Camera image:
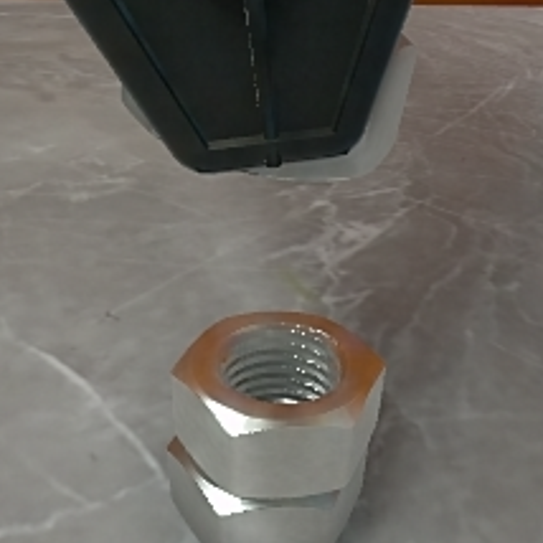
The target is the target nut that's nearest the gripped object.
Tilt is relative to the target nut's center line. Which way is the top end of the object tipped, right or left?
It's tipped right.
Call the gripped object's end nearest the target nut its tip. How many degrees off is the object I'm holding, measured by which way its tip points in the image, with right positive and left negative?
-7°
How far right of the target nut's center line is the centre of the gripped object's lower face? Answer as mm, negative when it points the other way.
-2.6
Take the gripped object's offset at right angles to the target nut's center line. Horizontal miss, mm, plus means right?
-2.6 mm
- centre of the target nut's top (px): (281, 359)
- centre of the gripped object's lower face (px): (263, 136)
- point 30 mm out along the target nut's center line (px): (291, 109)
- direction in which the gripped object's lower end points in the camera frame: [-0.21, 0.82, 0.54]
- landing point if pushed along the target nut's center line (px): (259, 357)
